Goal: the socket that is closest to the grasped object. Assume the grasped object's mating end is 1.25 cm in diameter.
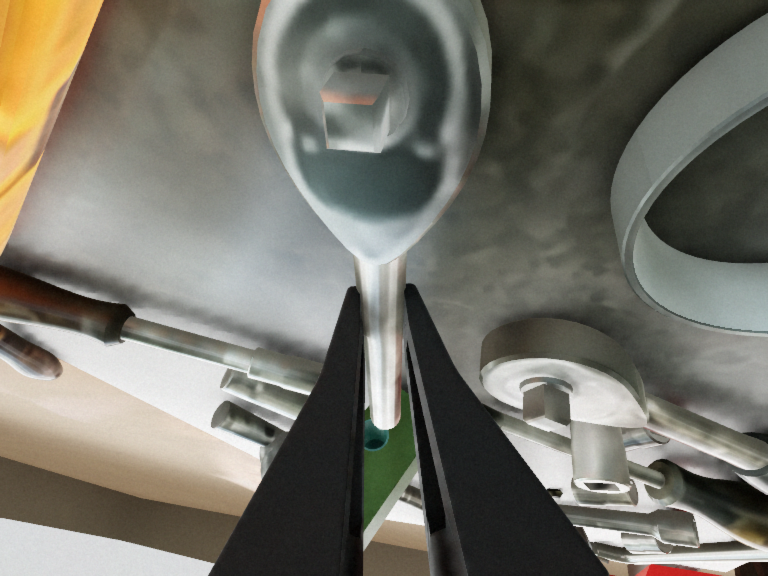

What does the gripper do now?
Swing the grasped object's rear end 6° toward the camera, pivoting on its leading end. Move the grasped object 6.5 mm left and 5.2 mm away from the camera. Then slide it straight in.

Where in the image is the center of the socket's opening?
(373, 434)

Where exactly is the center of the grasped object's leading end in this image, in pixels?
(385, 416)

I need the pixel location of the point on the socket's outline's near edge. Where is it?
(374, 449)

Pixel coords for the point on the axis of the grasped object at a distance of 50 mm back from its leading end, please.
(383, 349)

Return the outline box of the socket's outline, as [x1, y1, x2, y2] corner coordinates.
[358, 420, 387, 449]

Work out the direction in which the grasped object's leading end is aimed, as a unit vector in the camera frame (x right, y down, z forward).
[0.02, 0.67, 0.74]

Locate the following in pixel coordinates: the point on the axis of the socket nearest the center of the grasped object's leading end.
(369, 405)

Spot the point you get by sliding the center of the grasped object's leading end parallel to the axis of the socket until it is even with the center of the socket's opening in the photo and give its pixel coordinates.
(386, 443)

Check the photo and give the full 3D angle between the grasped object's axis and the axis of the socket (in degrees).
6°
